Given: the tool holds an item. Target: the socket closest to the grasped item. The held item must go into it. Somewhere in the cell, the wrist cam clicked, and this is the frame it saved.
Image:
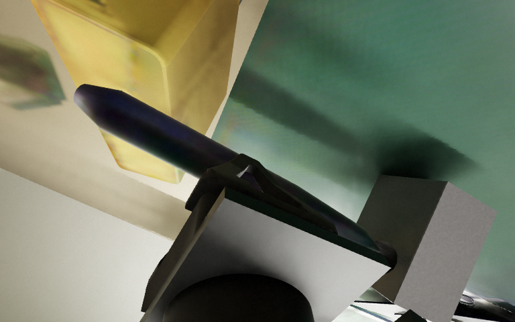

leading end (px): (376, 249)
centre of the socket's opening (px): (379, 256)
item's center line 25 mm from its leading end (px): (349, 235)
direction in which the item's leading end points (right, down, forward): [0.87, 0.47, 0.18]
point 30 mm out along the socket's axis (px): (347, 240)
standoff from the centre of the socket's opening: 6.6 mm
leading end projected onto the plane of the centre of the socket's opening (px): (383, 252)

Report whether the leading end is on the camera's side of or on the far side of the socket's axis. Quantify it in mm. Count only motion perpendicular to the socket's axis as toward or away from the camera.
camera's side, 2.3 mm

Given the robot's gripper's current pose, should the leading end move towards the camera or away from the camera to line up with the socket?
away

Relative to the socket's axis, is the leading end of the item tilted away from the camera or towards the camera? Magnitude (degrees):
towards, 1.1°

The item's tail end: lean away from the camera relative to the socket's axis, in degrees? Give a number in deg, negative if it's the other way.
1.1
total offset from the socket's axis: 4.8 mm
